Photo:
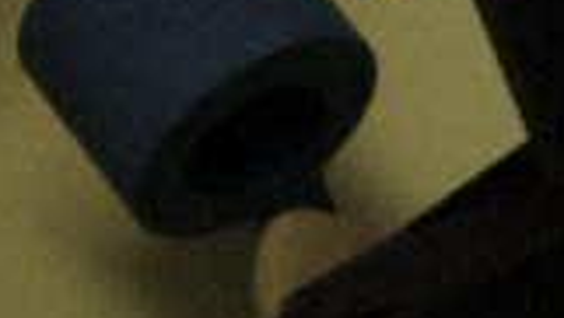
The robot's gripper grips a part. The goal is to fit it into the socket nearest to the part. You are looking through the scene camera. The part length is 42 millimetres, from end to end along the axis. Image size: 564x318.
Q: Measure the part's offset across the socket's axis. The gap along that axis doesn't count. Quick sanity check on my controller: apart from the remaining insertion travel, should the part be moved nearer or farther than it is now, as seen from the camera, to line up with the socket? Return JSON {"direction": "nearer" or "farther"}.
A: {"direction": "nearer"}
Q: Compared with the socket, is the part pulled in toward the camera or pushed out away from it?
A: Pushed out
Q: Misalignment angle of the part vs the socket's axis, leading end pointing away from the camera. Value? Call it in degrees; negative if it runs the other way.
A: -1
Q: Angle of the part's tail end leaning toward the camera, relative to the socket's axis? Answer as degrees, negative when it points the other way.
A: -1
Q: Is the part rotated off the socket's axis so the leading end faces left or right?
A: right
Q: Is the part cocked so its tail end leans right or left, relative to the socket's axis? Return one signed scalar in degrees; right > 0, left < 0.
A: -5
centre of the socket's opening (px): [257, 138]
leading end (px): [281, 217]
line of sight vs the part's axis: 65 deg
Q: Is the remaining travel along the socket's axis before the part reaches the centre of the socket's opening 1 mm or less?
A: no
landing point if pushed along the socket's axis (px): [238, 161]
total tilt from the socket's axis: 5 deg
